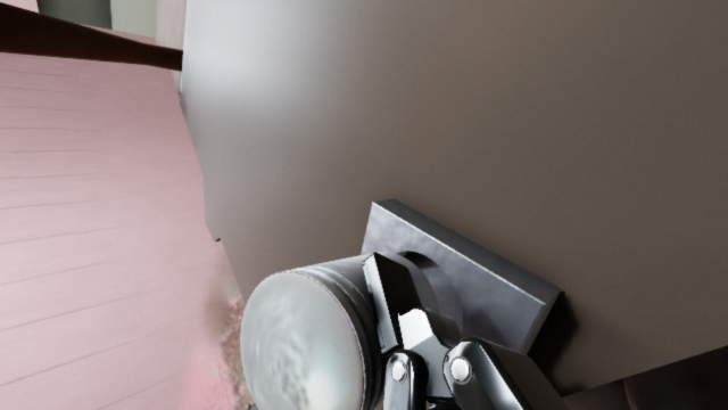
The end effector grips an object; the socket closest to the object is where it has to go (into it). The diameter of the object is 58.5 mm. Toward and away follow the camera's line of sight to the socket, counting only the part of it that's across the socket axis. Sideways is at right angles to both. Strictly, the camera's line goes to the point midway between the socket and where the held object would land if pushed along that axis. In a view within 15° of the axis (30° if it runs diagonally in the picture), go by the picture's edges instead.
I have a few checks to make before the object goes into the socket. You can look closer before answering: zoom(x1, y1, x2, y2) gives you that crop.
zoom(120, 60, 470, 410)
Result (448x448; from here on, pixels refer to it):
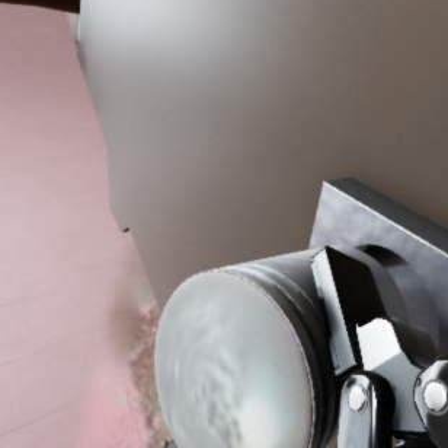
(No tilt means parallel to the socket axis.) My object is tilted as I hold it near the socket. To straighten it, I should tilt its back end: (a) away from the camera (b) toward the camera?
a
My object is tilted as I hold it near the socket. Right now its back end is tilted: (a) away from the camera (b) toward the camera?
b
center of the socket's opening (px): (378, 309)
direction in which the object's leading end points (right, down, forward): [0.54, 0.03, 0.84]
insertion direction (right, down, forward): [0.74, -0.11, 0.67]
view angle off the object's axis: 32 deg
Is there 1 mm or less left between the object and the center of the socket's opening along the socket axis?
no
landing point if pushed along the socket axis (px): (374, 299)
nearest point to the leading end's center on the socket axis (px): (345, 327)
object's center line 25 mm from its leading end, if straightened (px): (294, 338)
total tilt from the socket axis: 18 deg
